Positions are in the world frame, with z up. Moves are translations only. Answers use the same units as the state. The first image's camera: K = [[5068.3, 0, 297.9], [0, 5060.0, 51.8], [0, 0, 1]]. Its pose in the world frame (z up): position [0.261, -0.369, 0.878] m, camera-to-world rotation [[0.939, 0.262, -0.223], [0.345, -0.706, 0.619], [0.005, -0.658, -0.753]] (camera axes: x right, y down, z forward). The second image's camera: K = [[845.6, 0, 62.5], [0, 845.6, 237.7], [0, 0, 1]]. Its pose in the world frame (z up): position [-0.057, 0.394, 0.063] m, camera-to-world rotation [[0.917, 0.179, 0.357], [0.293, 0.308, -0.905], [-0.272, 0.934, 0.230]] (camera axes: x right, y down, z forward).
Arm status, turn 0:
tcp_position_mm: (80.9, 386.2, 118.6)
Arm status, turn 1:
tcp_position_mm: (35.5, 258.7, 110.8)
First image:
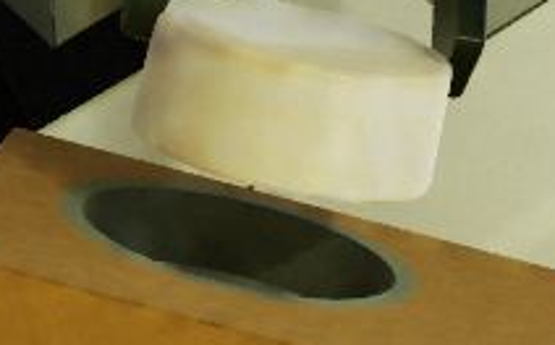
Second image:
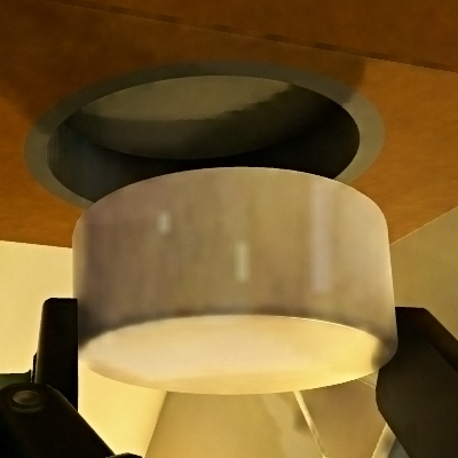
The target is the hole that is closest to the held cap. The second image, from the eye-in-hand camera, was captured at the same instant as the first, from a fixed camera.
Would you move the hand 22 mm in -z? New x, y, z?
(35.5, 258.7, 88.8)
